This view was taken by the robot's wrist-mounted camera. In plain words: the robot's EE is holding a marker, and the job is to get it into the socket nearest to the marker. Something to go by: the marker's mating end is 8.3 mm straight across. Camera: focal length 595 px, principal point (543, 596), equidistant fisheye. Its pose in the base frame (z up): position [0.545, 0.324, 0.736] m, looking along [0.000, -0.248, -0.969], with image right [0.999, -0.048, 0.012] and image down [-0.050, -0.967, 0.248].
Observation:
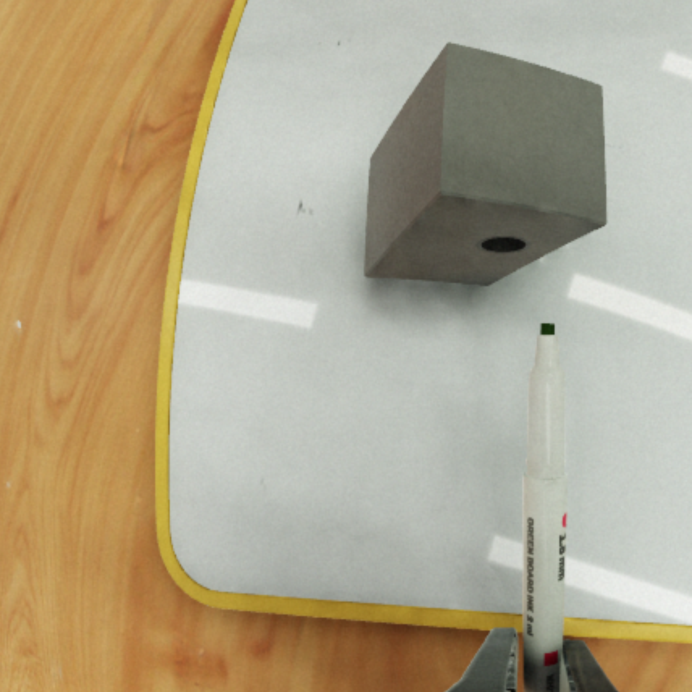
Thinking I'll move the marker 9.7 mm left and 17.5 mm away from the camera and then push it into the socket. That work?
No. Swing the marker's back end 11° towards the camera, pivoting on its leading end. Then make that move, and slide it straight in.
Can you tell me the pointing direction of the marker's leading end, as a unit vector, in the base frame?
[0.06, 0.98, 0.19]
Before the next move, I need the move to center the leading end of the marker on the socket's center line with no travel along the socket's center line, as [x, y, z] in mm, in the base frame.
[-10.0, 0.4, -17.3]
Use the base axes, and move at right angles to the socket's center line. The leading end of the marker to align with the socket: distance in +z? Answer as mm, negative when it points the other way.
-17.3
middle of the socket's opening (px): (503, 245)
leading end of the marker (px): (547, 323)
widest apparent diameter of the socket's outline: 45 px
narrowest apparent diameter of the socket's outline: 14 px
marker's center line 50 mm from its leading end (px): (544, 548)
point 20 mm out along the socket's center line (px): (503, 322)
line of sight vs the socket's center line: 70°
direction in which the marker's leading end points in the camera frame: [0.01, -0.91, -0.43]
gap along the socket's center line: 24.0 mm
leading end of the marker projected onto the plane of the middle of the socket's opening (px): (547, 218)
